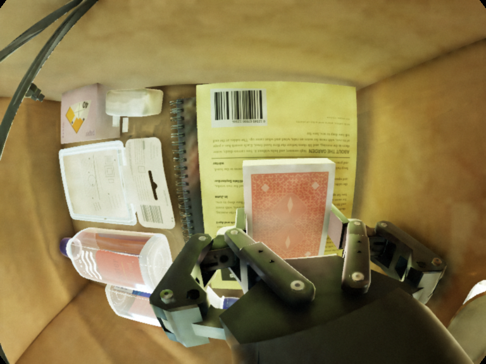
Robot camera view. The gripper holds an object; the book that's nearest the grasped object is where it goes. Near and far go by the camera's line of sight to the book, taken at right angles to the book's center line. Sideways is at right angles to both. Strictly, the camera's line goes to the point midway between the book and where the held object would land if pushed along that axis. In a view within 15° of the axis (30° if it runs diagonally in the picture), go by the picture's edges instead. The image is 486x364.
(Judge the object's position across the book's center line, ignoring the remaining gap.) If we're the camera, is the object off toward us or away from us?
away from us
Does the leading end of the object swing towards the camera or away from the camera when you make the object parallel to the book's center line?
away
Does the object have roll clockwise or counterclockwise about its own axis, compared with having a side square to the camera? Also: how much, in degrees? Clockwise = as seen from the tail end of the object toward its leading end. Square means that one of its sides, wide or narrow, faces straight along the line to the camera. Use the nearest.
20 degrees clockwise
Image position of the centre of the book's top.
[280, 200]
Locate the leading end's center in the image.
[284, 213]
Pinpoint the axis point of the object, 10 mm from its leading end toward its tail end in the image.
[287, 219]
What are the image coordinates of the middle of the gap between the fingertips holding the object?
[284, 213]
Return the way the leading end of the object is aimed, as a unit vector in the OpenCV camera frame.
[0.02, -0.31, 0.95]
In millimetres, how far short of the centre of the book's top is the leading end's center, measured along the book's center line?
Hard to tell at this size: roughly 3 to 22 mm. A closer look would settle it.
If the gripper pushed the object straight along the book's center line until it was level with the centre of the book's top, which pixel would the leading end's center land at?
[283, 208]
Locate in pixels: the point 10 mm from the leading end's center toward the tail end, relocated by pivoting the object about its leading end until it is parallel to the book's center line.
[286, 218]
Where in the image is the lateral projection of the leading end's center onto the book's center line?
[282, 204]
